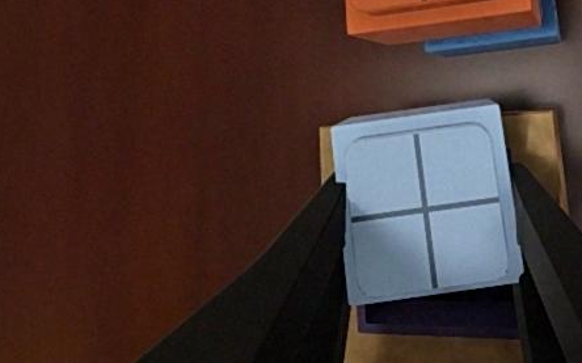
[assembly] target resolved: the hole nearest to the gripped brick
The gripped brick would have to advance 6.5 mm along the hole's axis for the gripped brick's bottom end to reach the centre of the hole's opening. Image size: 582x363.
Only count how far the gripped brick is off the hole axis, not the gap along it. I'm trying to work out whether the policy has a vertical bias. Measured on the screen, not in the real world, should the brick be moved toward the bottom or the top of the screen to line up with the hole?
Bottom
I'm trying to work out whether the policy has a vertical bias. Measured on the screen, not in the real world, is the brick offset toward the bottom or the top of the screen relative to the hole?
Top
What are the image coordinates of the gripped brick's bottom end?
x=427, y=180
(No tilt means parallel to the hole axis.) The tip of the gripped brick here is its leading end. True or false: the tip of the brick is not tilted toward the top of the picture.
False
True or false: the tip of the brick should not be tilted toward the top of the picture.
True
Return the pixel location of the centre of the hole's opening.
x=433, y=241
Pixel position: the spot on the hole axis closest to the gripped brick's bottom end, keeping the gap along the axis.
x=425, y=249
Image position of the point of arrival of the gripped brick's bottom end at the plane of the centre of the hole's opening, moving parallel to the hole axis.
x=435, y=176
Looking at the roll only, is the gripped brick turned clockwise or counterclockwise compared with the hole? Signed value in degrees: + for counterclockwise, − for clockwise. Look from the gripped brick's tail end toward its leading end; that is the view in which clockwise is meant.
3
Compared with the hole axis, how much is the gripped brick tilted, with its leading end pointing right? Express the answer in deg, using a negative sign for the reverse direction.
-16
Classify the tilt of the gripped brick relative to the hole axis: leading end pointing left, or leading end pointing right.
Left
